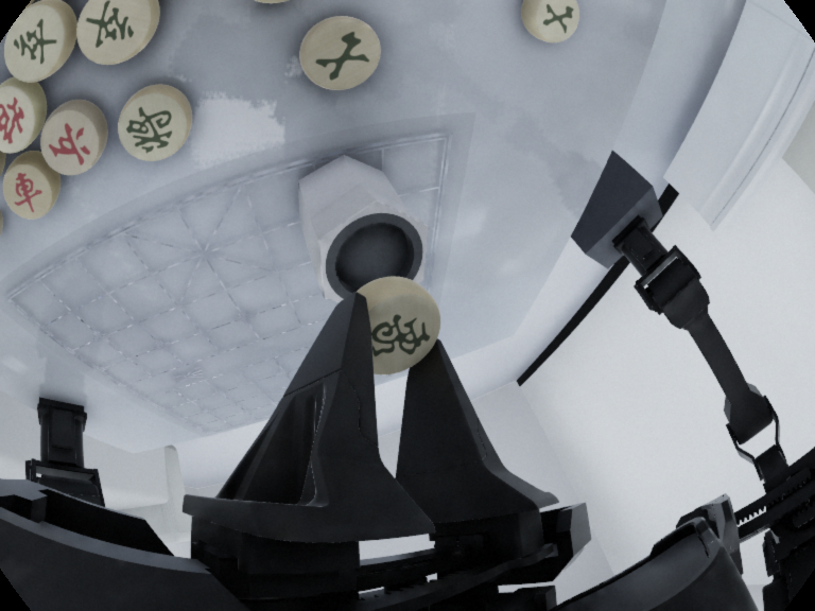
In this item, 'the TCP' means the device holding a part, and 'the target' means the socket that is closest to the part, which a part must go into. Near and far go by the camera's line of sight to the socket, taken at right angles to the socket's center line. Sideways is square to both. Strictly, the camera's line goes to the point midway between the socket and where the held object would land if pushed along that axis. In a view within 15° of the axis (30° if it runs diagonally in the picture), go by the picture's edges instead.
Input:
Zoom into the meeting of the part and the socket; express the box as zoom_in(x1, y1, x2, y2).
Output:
zoom_in(280, 170, 500, 390)
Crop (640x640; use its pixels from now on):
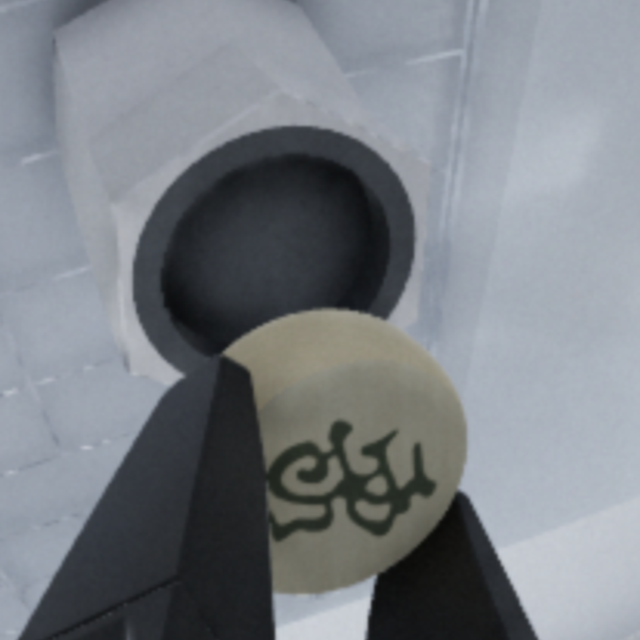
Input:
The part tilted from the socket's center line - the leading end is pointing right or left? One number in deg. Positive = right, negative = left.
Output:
-4
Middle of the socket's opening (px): (279, 267)
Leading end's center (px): (302, 428)
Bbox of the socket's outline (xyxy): [162, 154, 390, 369]
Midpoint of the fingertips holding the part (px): (315, 441)
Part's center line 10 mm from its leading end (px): (333, 471)
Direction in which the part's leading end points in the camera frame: [-0.43, -0.49, 0.76]
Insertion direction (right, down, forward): [-0.39, -0.55, 0.74]
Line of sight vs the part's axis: 40°
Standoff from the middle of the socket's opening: 36.1 mm
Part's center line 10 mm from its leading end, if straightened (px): (330, 476)
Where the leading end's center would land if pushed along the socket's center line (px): (224, 296)
